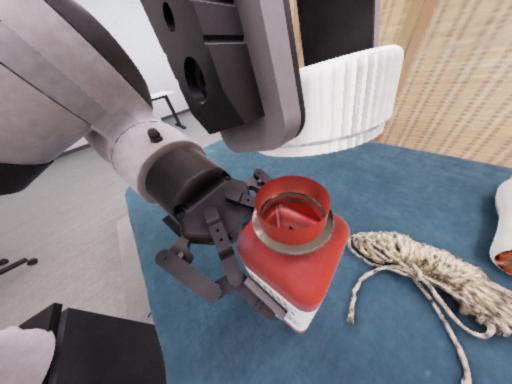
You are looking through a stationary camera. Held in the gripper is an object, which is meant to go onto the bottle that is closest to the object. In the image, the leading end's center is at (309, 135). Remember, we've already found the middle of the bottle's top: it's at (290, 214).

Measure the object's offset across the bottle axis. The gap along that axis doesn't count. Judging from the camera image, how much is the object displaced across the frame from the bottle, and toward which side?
6.9 mm toward the right
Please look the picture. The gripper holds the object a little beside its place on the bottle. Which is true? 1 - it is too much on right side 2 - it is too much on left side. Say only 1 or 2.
1
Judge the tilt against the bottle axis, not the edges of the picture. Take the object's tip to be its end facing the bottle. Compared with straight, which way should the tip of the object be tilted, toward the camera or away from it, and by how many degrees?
Away from the camera, 10°
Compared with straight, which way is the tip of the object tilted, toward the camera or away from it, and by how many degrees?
Toward the camera, 10°
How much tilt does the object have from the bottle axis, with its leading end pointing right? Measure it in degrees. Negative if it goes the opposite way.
+6
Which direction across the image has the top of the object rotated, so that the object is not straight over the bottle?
Left
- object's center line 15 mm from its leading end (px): (307, 83)
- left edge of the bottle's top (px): (252, 212)
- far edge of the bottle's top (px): (292, 187)
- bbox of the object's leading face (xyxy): [254, 119, 383, 158]
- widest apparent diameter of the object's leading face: 130 px
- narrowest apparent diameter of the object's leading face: 33 px
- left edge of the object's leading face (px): (256, 144)
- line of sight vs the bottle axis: 38 degrees
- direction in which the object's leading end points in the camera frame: [0.23, 0.83, 0.51]
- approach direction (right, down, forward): [0.17, 0.72, 0.67]
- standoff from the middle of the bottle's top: 42.6 mm
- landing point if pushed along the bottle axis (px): (304, 213)
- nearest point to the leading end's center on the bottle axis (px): (289, 138)
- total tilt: 11 degrees
